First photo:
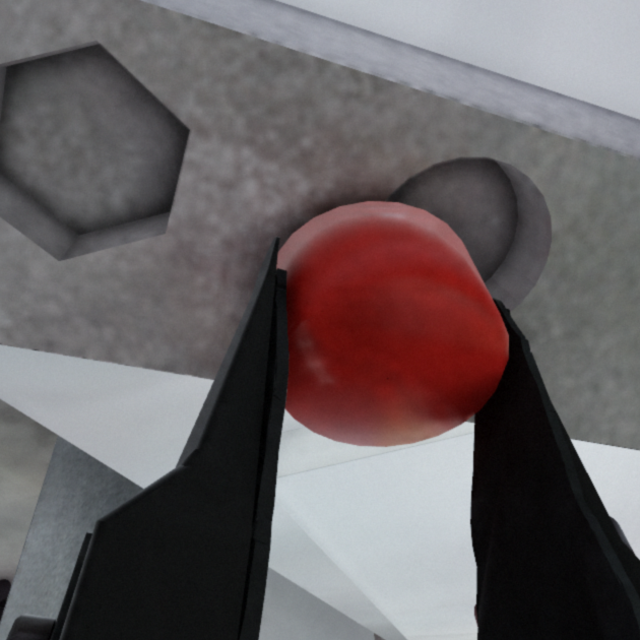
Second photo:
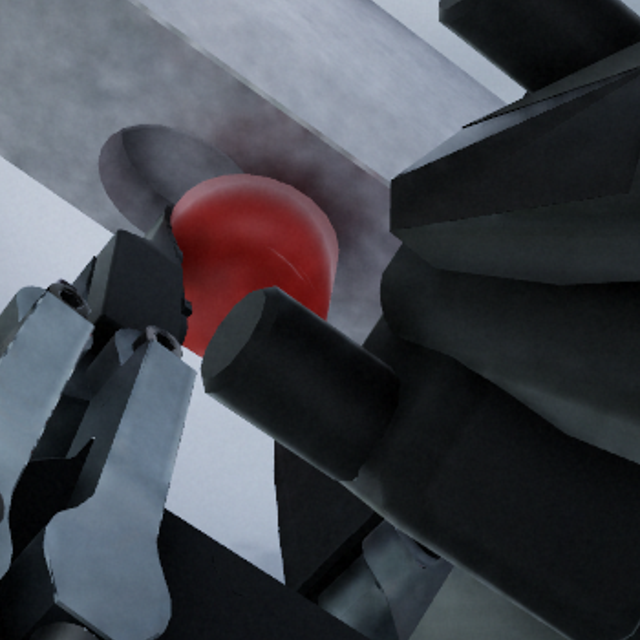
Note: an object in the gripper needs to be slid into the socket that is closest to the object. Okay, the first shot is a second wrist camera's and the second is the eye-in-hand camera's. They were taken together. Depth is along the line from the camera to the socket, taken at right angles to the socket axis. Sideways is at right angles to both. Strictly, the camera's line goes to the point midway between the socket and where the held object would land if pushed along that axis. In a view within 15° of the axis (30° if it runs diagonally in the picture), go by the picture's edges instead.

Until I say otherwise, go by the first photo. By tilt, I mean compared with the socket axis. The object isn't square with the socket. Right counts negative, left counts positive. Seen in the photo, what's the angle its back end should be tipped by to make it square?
-12°
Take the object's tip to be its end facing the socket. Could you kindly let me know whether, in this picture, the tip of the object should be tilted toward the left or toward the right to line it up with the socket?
The tip should be tilted toward the left.
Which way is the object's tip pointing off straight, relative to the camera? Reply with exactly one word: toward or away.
toward
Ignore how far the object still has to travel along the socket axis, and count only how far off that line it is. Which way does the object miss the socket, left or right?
left
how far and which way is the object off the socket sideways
14.6 mm left
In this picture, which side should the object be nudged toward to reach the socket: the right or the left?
It should be nudged toward the right.
